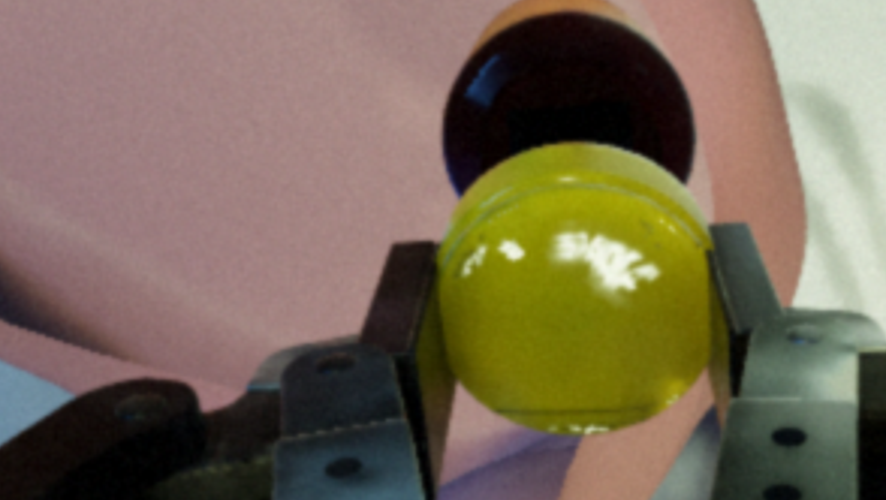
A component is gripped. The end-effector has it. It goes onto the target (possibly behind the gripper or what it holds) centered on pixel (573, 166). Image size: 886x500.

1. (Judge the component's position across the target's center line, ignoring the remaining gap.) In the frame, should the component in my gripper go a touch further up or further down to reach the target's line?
up
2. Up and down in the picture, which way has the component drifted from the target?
Down
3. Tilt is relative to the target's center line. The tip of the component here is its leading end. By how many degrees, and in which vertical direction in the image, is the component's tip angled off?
13° up
